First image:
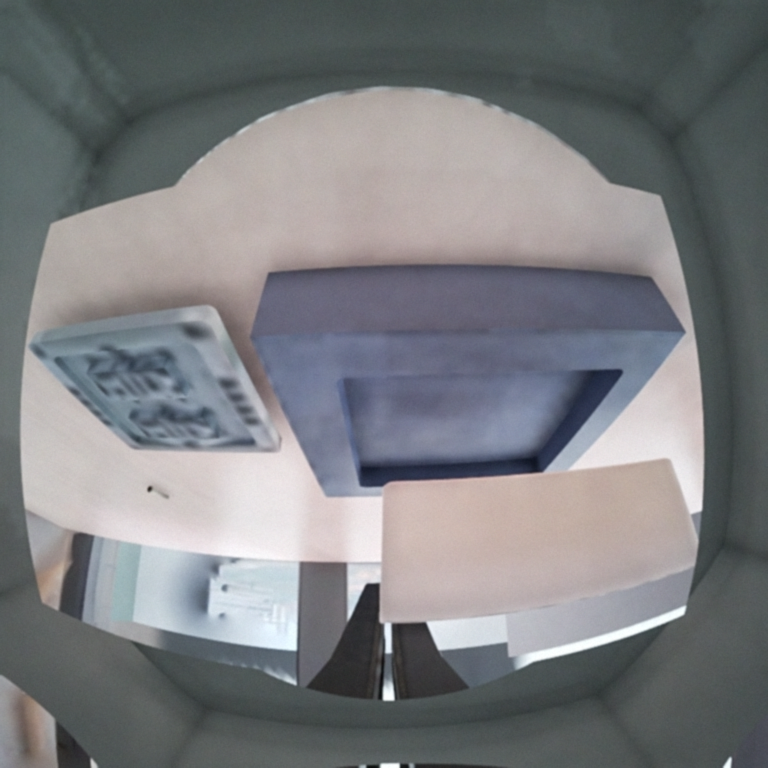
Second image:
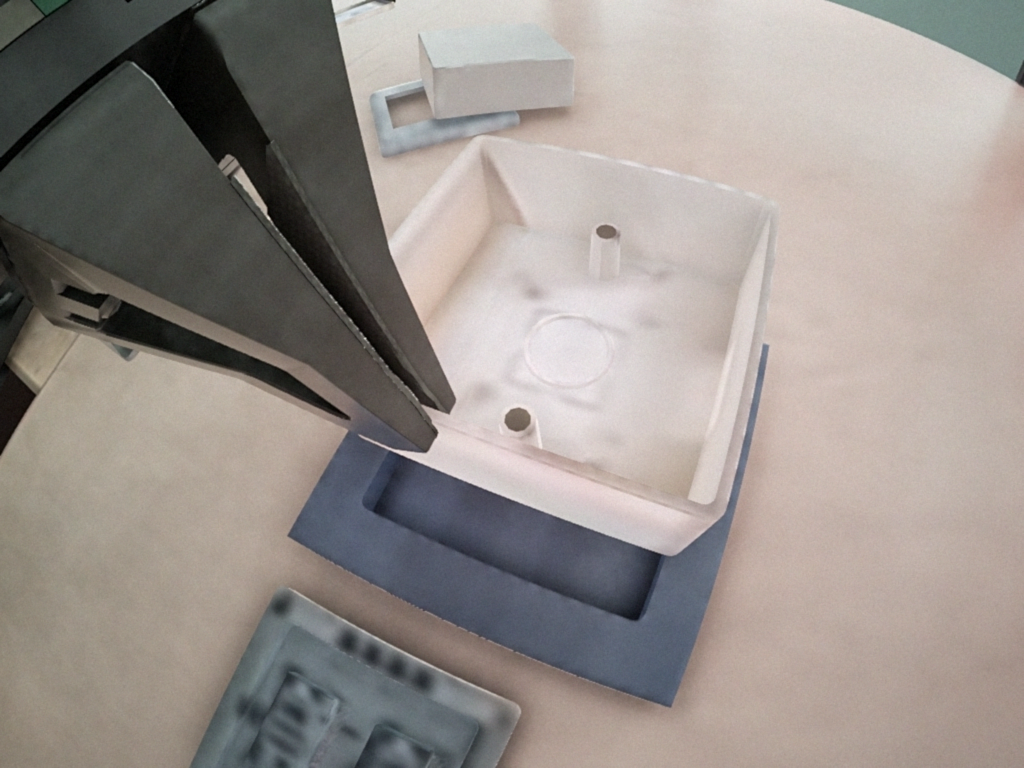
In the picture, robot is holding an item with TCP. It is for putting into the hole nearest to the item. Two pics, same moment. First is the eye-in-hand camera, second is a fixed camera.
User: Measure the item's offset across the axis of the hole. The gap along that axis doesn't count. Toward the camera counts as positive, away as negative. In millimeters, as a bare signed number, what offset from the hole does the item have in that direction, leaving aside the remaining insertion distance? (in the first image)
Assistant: -3.8

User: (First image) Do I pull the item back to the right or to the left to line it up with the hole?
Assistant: left
